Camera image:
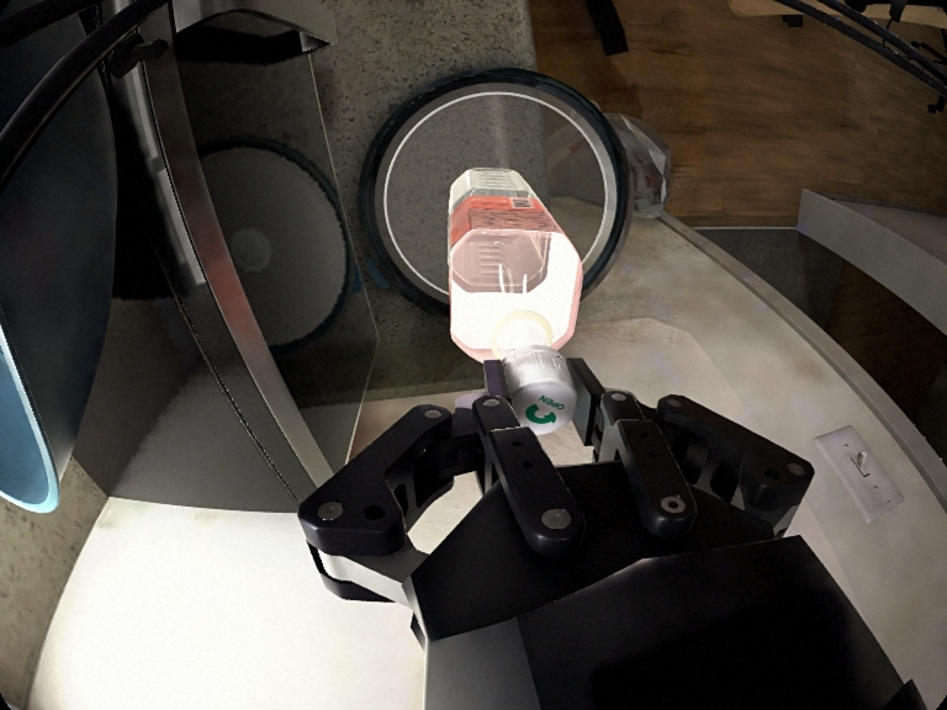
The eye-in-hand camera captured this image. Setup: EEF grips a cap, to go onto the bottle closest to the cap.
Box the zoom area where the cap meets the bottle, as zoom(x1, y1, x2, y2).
zoom(460, 310, 600, 450)
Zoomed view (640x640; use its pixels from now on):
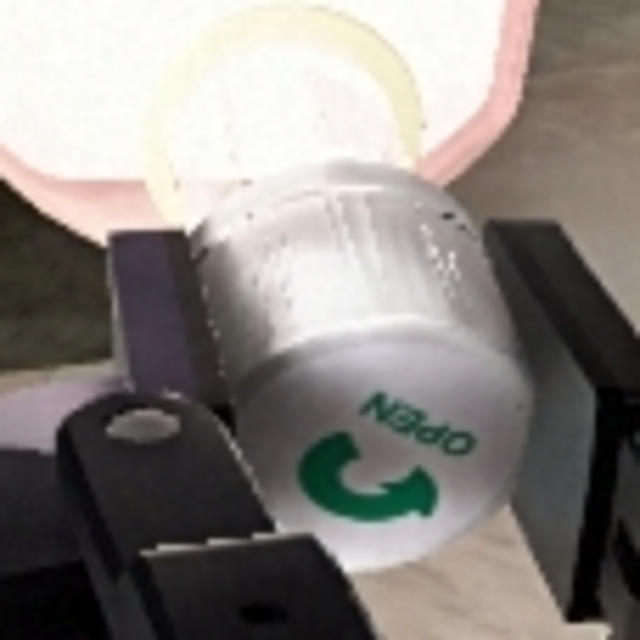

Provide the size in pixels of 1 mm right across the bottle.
9.8

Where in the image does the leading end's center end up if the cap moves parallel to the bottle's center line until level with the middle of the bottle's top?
[306, 218]

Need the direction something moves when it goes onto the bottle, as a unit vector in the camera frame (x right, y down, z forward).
[-0.03, -0.58, 0.82]

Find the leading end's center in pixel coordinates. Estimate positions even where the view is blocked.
[324, 293]

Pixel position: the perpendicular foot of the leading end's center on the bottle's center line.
[330, 324]

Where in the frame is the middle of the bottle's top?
[313, 249]

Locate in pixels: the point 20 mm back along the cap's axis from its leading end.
[358, 434]

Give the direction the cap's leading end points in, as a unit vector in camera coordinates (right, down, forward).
[-0.04, -0.57, 0.82]

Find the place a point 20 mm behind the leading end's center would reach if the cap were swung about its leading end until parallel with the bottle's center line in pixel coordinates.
[356, 434]

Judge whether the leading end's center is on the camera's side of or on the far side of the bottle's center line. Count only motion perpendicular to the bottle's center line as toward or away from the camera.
Camera's side

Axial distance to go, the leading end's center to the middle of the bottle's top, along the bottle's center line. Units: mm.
12.3 mm

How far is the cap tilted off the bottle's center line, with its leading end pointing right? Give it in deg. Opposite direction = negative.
-1

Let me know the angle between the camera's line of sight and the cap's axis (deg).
39 degrees
